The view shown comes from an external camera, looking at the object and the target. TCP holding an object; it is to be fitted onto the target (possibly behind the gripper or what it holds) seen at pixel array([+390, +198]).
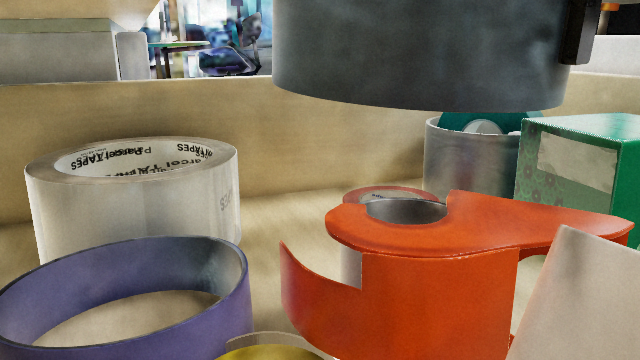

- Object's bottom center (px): (411, 87)

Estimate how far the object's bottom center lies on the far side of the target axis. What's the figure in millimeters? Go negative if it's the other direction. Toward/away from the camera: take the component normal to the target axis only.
-7.0

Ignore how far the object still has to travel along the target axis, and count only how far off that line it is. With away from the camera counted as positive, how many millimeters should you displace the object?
7.0 mm
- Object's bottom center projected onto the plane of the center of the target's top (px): (407, 203)
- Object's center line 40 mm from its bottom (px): (419, 2)
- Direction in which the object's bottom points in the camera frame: [-0.05, 0.95, 0.31]

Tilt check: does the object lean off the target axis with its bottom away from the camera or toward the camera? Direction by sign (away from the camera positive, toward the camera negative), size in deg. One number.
1

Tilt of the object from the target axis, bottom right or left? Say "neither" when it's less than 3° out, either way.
Left

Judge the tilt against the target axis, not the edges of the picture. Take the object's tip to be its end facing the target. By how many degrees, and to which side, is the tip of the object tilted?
4° to the left

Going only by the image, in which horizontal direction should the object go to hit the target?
Leftward
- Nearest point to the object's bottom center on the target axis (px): (393, 85)
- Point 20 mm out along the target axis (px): (391, 163)
